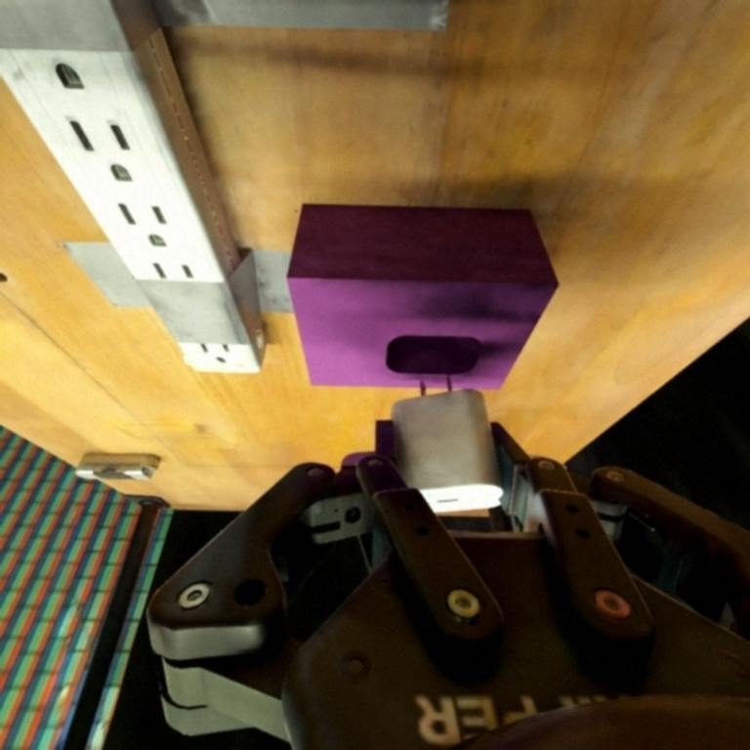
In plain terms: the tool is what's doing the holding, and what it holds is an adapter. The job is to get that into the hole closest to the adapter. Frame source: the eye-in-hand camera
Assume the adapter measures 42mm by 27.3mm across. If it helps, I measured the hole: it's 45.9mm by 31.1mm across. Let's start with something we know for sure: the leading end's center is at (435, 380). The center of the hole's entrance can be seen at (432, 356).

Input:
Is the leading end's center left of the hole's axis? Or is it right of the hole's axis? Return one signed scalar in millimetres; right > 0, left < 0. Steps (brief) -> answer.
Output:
Leading end at (435, 380), hole at (432, 356)
Gap along the axis ≈ 12.2 mm
Pushed straight in, it lands at (433, 360)
Its miss has a component of 0.5 px right
Scale that way ≈ 2.04 px/mm
Offset = 0.5 / 2.04 = 0.2 mm
So: 0.2
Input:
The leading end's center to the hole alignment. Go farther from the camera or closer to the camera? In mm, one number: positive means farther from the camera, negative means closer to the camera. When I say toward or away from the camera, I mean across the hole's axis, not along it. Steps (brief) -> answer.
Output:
Leading end at (435, 380), hole at (432, 356)
Gap along the axis ≈ 12.2 mm
Pushed straight in, it lands at (433, 360)
Its miss has a component of 3.8 px farther from the camera
Scale that way ≈ 1.19 px/mm
Offset = 3.8 / 1.19 = 3.2 mm
So: -3.2
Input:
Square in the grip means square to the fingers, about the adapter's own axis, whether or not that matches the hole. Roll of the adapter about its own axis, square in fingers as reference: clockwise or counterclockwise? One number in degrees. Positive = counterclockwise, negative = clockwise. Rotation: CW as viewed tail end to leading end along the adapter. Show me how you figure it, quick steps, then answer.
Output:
Across its leading end, its midline runs from (421, 383) to (450, 377)
Square in the fingers, that would run from (420, 380) to (450, 380)
So it's rolled about 20° counterclockwise
So: 20
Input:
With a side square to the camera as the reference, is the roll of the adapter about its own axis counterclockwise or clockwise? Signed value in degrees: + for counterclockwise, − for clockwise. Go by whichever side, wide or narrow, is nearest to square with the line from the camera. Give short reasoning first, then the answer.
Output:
Across its leading end, its midline runs from (421, 383) to (450, 377)
Square to the camera, that would run from (420, 381) to (450, 379)
So it's rolled about 8° counterclockwise
So: 8
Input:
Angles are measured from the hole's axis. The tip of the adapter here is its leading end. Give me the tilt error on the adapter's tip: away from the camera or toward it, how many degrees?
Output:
Away from the camera, 2°
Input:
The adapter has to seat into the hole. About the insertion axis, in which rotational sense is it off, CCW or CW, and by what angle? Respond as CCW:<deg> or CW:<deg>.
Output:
CCW:20
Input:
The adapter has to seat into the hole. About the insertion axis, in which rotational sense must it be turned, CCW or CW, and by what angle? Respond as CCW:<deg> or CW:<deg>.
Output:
CW:20
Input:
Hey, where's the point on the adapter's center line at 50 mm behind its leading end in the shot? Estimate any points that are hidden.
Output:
(445, 482)
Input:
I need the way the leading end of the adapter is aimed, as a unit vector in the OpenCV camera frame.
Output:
[0.02, -0.81, 0.59]
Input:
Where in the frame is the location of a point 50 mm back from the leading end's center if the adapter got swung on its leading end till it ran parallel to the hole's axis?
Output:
(445, 483)
